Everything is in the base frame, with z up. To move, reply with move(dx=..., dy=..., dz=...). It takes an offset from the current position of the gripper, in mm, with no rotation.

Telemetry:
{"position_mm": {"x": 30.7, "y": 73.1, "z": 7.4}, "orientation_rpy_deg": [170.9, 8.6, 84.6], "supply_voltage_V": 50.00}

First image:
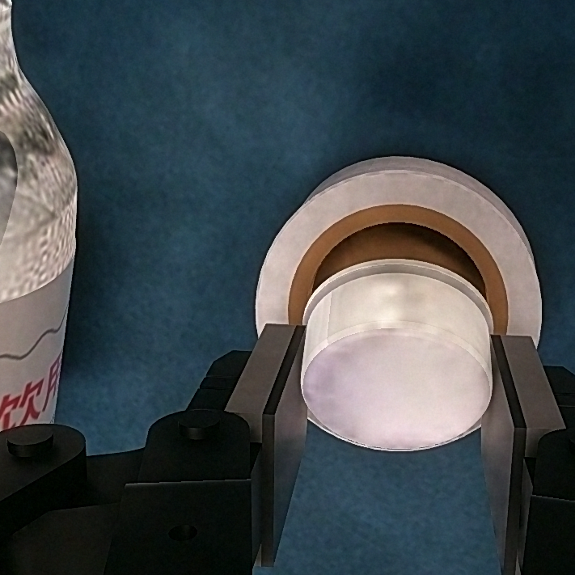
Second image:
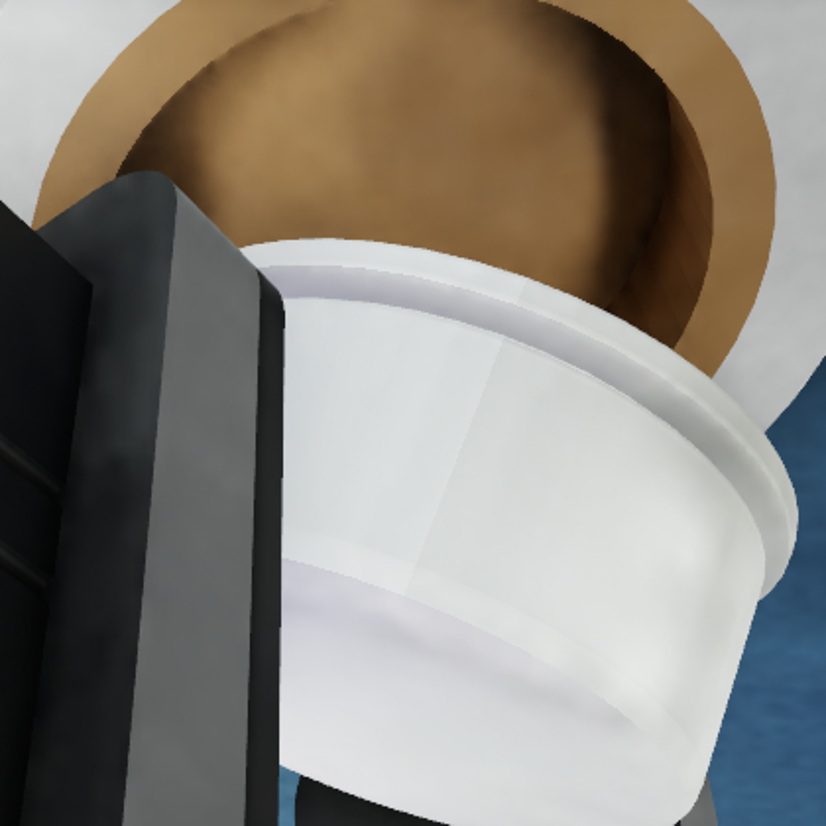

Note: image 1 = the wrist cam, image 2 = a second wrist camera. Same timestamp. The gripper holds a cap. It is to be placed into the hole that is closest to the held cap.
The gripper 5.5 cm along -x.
move(dx=-55.0, dy=0.0, dz=0.0)
